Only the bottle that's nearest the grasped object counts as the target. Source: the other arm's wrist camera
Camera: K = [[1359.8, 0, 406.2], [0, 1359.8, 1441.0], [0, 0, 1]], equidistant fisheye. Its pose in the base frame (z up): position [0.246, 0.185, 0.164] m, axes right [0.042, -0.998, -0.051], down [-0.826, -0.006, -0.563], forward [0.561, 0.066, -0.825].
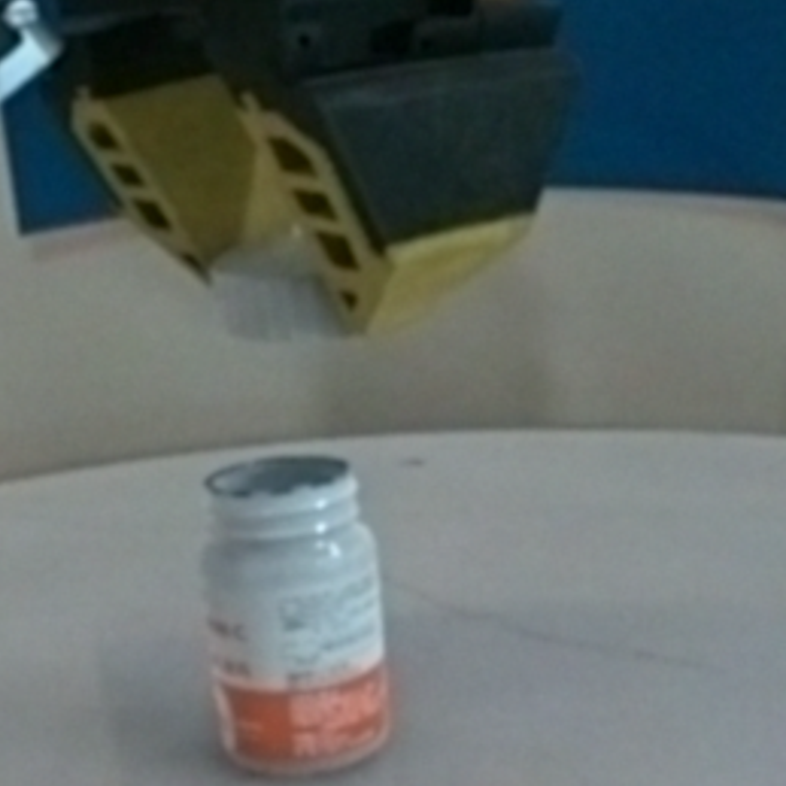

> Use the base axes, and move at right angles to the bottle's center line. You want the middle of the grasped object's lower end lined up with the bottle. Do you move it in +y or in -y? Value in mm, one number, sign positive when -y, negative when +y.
-14.6
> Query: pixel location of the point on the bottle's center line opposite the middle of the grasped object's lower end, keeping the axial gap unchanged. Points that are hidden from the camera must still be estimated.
[260, 308]
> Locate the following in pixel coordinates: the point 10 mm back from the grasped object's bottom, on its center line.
[313, 274]
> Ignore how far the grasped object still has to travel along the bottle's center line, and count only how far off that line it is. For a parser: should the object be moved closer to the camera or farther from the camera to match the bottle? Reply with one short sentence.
It should be moved farther from the camera.
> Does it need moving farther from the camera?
Yes.
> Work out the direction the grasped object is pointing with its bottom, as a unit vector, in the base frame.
[0.15, 0.02, -0.99]
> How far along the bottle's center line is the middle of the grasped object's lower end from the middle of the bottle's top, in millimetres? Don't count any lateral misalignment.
42.8 mm
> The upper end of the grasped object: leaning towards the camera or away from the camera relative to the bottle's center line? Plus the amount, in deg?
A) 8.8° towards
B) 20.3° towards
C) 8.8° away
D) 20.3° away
A
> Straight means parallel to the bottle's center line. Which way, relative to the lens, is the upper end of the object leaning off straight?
Toward the lens
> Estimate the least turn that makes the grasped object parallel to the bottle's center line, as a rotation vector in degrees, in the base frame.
[-1, 9, 0]
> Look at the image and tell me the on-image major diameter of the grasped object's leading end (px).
199 px
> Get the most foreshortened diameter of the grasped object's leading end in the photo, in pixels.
51 px
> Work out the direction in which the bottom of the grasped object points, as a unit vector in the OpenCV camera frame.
[0.03, 0.43, 0.90]
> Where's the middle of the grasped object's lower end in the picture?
[316, 315]
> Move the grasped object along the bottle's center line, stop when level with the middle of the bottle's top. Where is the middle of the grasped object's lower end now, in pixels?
[331, 489]
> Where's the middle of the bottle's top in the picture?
[277, 472]
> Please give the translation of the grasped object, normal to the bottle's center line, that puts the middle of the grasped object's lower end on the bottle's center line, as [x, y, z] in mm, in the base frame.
[19.3, 14.6, 0.0]
